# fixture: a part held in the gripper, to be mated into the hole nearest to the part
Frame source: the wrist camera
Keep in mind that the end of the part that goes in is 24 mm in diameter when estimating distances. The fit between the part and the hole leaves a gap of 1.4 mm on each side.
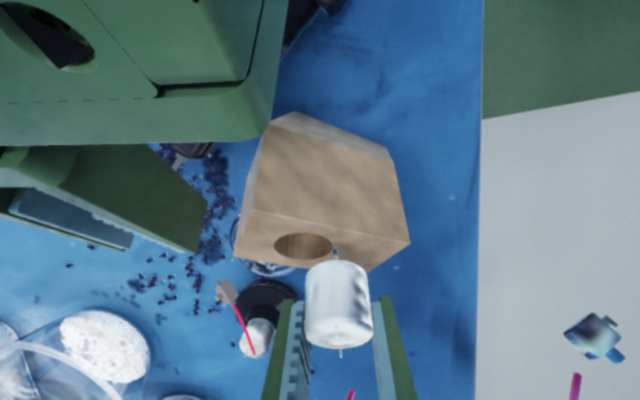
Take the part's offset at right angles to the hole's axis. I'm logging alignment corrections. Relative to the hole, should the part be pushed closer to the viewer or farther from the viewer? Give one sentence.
It should be pushed farther from the viewer.

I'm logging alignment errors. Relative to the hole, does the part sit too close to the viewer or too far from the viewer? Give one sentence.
It sits too close to the viewer.

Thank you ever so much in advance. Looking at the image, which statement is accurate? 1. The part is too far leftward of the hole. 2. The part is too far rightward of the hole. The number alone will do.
2

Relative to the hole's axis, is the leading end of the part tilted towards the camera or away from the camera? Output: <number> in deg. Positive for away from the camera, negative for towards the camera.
+11

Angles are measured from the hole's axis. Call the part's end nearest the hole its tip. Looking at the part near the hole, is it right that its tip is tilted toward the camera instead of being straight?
No

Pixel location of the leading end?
(335, 249)

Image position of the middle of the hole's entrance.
(303, 247)

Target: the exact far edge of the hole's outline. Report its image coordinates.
(304, 259)

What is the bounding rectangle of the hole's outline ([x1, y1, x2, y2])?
[273, 232, 333, 259]

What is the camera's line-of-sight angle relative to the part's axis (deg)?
53°

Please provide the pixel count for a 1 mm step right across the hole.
2.2

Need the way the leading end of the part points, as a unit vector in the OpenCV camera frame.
[0.01, -0.69, 0.73]

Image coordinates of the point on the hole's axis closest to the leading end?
(303, 255)

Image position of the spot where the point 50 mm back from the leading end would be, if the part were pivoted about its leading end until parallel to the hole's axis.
(340, 389)

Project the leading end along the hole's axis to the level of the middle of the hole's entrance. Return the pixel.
(334, 241)
